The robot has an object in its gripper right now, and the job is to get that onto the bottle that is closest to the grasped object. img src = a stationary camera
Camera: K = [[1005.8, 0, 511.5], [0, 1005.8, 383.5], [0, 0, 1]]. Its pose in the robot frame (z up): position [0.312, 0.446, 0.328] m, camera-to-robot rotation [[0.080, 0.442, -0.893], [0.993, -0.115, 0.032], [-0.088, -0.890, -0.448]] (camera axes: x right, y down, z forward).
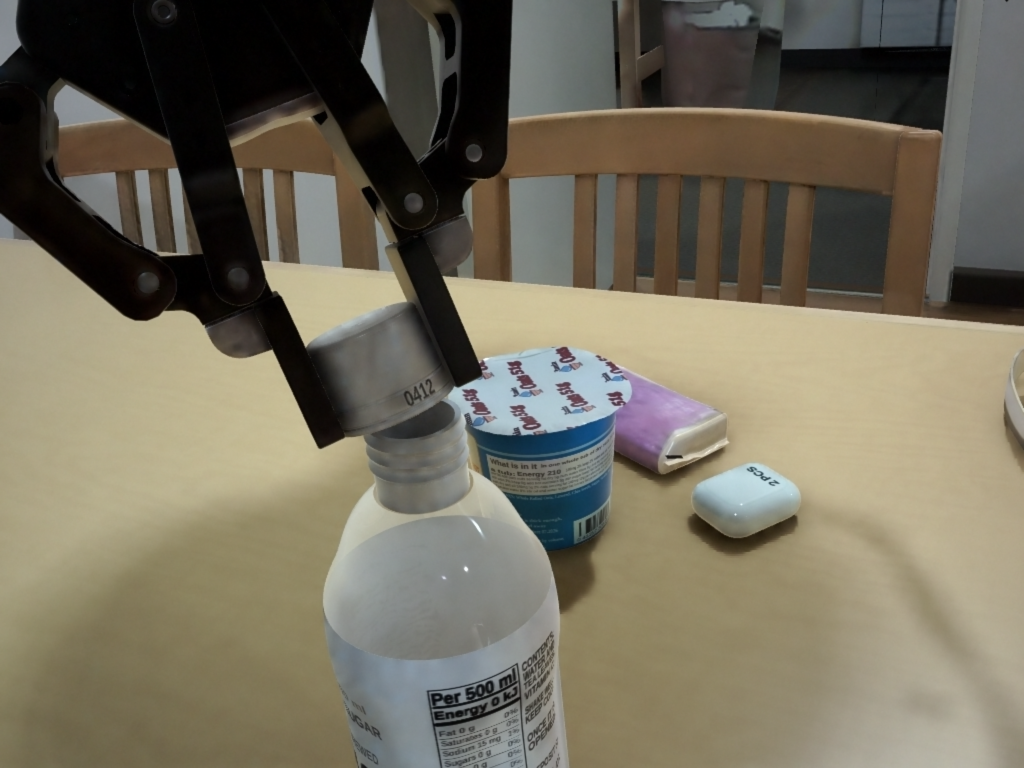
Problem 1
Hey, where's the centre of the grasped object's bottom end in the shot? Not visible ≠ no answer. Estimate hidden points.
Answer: (396, 408)
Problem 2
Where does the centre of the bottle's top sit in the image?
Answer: (413, 417)
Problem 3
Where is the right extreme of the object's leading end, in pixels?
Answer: (455, 383)
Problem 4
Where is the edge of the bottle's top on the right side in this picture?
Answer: (461, 410)
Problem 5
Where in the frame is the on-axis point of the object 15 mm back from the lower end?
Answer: (372, 354)
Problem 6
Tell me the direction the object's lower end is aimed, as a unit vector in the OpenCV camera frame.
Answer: [0.36, 0.90, 0.25]
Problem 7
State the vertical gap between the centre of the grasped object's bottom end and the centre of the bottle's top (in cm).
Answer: 0.5
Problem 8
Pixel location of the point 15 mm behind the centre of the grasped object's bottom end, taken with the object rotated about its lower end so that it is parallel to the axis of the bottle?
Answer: (387, 354)
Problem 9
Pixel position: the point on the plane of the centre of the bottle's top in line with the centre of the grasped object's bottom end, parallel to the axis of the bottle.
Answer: (399, 426)
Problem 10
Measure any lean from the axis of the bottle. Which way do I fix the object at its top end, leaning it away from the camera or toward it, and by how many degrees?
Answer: Toward the camera, 13.5°
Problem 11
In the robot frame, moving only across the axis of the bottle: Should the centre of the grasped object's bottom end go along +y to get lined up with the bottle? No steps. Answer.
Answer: Yes
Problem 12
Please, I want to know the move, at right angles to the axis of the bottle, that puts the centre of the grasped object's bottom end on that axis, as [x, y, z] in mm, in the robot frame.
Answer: [-4.1, 3.5, 0.0]
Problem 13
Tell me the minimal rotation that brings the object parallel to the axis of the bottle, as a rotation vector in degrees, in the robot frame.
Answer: [-16, 12, 0]
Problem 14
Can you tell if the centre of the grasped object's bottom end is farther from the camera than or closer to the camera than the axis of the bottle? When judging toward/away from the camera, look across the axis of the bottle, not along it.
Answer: Closer
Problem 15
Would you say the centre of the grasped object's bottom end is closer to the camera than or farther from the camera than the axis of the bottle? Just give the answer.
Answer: Closer
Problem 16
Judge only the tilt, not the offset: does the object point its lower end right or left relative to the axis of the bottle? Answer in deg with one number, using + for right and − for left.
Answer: 14.4
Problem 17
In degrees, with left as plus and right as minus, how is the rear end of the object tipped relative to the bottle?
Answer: +14.4°
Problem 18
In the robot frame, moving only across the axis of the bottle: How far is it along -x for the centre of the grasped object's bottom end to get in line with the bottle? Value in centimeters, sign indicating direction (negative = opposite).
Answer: 0.4
